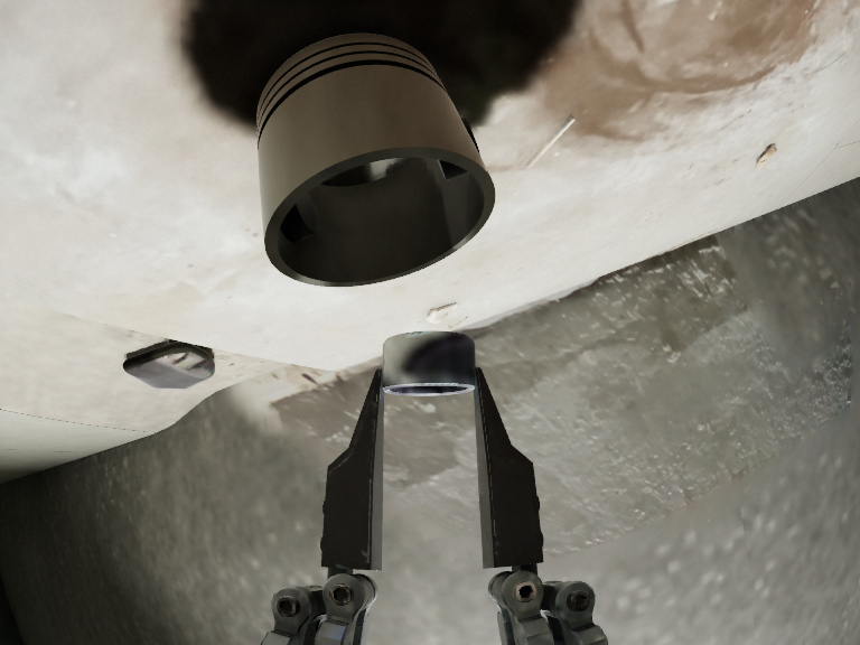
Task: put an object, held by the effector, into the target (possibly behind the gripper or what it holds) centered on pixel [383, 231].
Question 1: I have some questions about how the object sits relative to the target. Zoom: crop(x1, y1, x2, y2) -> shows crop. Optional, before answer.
crop(180, 60, 530, 410)
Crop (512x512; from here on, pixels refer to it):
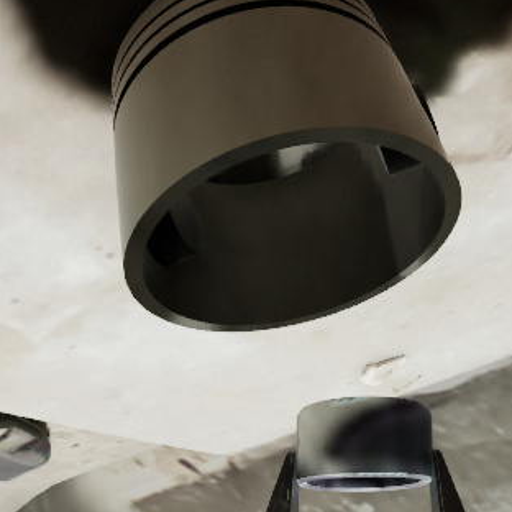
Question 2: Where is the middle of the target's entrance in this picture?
(298, 251)
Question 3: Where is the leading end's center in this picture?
(364, 413)
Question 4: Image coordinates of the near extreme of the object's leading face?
(359, 395)
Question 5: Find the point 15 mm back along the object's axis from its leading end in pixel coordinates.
(365, 481)
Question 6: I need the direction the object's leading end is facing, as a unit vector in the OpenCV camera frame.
[-0.02, -0.96, 0.29]
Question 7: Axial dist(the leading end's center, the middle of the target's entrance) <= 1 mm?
no
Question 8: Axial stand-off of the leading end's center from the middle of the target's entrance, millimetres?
23.1 mm
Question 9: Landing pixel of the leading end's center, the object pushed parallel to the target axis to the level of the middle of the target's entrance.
(335, 320)
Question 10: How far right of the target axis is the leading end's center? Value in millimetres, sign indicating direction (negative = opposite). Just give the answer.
3.3
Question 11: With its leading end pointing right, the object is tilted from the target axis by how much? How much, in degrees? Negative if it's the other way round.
15
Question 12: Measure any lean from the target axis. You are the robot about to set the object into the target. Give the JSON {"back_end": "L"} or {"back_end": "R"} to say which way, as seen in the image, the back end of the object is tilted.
{"back_end": "L"}
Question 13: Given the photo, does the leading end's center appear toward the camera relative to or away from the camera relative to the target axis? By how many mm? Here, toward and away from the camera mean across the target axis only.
away, 34.6 mm
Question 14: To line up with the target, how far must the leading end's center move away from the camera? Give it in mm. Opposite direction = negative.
-34.6
